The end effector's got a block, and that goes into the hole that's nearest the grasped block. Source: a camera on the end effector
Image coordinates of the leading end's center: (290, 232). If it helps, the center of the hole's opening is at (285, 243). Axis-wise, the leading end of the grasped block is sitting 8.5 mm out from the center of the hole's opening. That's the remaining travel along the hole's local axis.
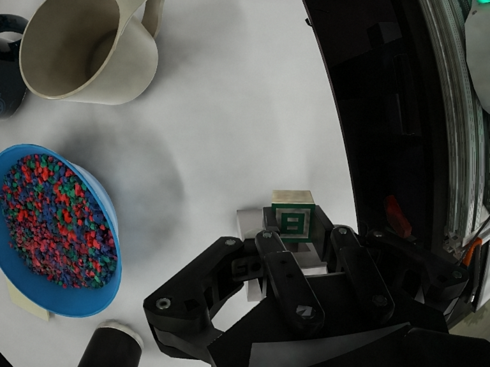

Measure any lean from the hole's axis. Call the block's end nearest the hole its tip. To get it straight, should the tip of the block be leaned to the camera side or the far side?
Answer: Lean it 4° to the camera side.
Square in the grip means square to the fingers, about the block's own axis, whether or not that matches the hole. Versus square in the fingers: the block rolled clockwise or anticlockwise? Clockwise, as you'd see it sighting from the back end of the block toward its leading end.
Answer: Clockwise
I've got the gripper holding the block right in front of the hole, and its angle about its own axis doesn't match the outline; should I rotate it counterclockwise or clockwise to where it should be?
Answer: Rotate it 12° counterclockwise.
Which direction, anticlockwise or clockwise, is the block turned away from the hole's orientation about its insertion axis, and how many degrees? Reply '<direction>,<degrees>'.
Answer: clockwise,12
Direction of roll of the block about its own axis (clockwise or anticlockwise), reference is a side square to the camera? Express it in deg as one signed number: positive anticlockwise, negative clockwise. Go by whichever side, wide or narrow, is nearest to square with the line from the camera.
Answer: 4
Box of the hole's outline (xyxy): [262, 233, 311, 254]
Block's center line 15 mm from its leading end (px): (291, 213)
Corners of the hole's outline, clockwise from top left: (262, 235), (299, 233), (311, 251), (269, 254)
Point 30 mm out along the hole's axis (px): (288, 204)
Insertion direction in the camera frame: [-0.01, 0.97, 0.24]
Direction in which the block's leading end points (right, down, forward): [0.02, 0.95, 0.30]
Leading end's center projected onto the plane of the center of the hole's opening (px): (289, 243)
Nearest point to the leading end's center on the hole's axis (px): (286, 232)
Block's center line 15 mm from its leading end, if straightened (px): (292, 213)
